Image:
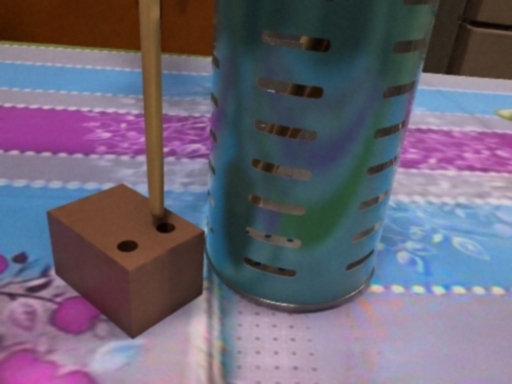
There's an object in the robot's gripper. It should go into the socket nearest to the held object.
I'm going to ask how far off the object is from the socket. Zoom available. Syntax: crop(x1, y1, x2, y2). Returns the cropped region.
crop(120, 150, 230, 260)
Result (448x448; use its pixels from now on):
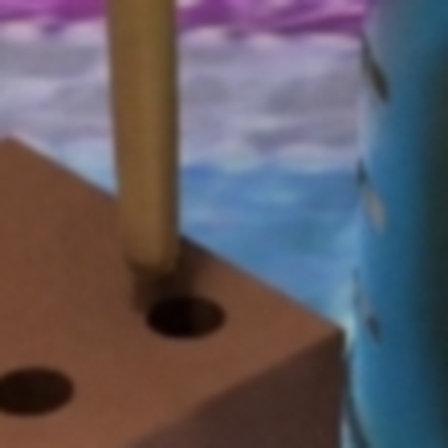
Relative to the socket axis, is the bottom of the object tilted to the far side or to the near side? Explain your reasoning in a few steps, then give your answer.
Bottom at (151, 275)
10 mm back along its center line: (147, 162)
If it were straight, that would be at (149, 172)
The difference has a component of 13.2 px to the far side
At about 5.8 px/mm, that's 13.2 / 5.8 = 2.3 mm
Its upper end leans asin(2.3 / 10) = 13° that way, so its bottom points to the near side
Answer: Near side
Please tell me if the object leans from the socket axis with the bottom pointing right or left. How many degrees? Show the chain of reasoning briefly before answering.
Bottom at (151, 275)
10 mm back along its center line: (147, 162)
If it were straight, that would be at (149, 172)
The difference has a component of 2.2 px left
At about 12.28 px/mm, that's 2.2 / 12.28 = 0.2 mm
Its upper end leans asin(0.2 / 10) = 1° that way, so its bottom points right
Answer: Right, 1°
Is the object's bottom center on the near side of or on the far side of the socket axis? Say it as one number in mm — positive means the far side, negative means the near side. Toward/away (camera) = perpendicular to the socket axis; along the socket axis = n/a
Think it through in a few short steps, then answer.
Bottom at (151, 275), socket at (185, 317)
Gap along the axis ≈ 3.7 mm
Pushed straight in, it lands at (151, 312)
Its miss has a component of 5.9 px to the far side
Scale that way ≈ 6.37 px/mm
Offset = 5.9 / 6.37 = 0.9 mm
Answer: 0.9
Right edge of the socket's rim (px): (226, 316)
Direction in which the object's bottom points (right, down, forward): [-0.02, 0.96, 0.27]
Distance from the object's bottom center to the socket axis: 3.0 mm
